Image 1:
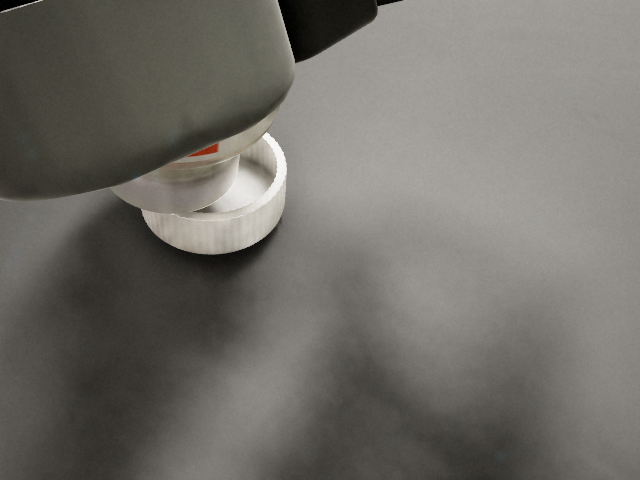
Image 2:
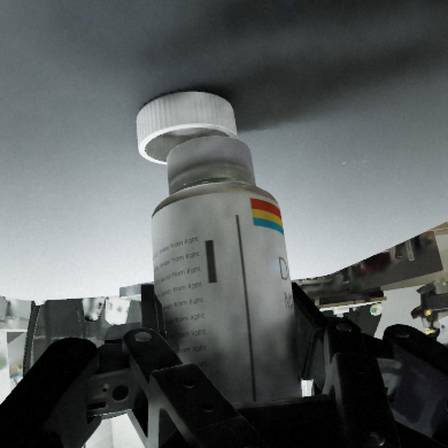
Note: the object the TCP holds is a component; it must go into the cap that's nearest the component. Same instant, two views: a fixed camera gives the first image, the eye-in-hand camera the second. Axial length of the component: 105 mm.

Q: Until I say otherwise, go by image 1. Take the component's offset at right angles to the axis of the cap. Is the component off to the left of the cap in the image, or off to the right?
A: It's off to the left.

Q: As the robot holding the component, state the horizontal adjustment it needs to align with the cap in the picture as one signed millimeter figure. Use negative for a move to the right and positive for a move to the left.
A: -10.4 mm

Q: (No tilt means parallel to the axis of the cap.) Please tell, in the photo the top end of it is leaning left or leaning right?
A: right

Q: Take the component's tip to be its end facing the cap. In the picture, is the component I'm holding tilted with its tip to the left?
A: Yes

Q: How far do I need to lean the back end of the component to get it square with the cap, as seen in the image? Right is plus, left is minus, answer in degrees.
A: -5°

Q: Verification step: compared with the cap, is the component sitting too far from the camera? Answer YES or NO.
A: NO

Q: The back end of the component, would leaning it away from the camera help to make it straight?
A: Yes

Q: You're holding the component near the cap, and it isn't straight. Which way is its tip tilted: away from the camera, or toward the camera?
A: away

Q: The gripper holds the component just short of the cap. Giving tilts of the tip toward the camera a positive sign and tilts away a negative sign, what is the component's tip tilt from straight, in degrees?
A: -5°
